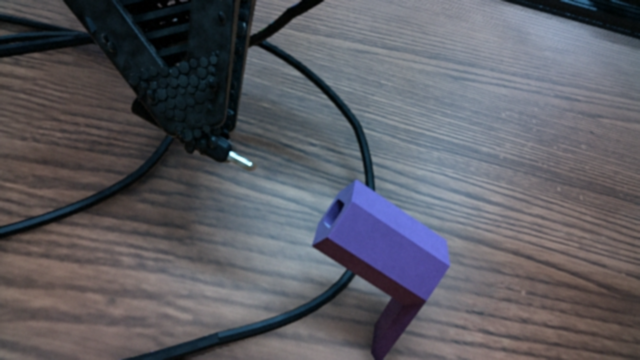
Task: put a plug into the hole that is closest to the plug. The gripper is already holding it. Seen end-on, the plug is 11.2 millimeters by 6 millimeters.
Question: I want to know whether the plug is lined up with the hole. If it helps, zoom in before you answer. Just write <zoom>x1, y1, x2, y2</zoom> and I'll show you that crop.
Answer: <zoom>130, 40, 430, 340</zoom>
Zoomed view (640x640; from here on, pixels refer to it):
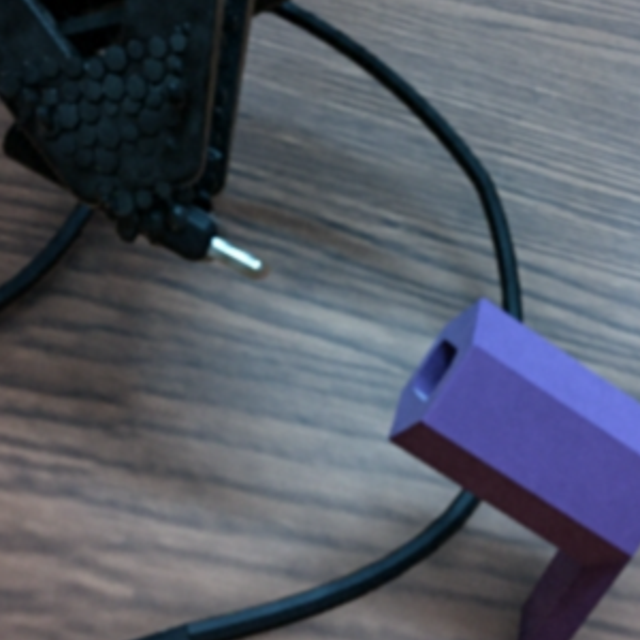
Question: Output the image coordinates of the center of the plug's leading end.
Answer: [265, 274]
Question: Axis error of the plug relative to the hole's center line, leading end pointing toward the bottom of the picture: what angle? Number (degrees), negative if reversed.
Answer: -4
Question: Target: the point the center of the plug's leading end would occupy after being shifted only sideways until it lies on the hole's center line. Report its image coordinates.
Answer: [273, 263]
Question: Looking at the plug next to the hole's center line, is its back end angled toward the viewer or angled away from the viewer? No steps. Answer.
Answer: away
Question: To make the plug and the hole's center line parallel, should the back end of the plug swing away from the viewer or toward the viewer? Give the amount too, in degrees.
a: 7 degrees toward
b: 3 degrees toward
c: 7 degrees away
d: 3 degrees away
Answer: a
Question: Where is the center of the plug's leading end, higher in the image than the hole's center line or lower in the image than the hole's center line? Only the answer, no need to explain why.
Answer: lower
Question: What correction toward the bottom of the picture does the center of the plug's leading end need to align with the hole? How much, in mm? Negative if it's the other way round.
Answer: -2
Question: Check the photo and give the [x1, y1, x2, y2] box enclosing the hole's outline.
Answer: [413, 339, 457, 400]
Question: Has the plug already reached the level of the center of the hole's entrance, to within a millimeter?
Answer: no
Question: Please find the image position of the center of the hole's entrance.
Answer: [434, 368]
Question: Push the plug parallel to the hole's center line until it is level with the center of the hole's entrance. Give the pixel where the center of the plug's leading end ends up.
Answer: [429, 381]
